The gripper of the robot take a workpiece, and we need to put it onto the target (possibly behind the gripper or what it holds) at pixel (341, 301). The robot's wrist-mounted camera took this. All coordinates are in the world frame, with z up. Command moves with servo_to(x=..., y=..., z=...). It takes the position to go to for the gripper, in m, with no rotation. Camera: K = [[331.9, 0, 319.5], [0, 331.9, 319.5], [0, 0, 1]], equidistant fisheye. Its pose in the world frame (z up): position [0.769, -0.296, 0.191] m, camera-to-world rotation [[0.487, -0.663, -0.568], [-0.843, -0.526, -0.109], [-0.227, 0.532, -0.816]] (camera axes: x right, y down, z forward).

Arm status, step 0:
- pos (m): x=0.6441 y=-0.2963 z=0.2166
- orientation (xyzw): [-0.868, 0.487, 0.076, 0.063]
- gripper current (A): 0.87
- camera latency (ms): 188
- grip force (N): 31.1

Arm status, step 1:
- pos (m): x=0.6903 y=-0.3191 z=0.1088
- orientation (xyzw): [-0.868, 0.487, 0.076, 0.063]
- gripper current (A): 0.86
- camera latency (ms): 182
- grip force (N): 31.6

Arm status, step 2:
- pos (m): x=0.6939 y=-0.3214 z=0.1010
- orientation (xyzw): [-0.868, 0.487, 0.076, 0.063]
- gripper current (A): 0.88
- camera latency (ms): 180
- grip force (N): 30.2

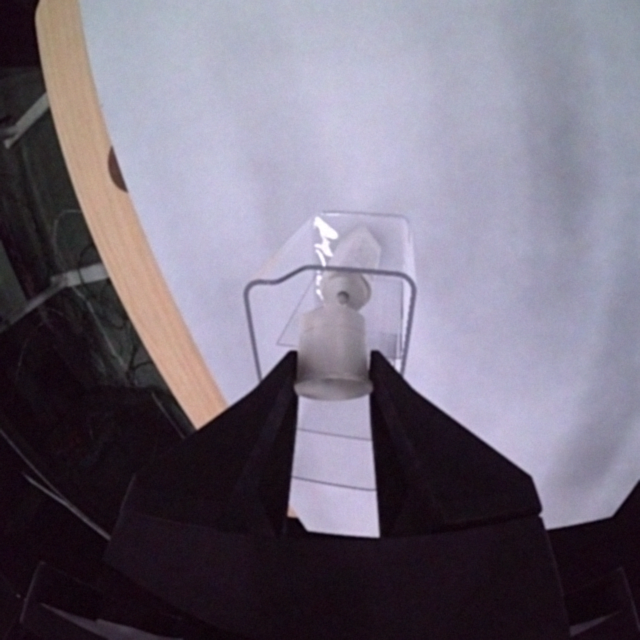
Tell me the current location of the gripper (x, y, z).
x=0.6939 y=-0.3214 z=0.1010
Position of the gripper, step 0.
x=0.6441 y=-0.2963 z=0.2166
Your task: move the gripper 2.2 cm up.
servo_to(x=0.6939, y=-0.3214, z=0.1230)
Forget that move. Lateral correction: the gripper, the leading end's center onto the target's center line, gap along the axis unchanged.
servo_to(x=0.6909, y=-0.3227, z=0.1010)
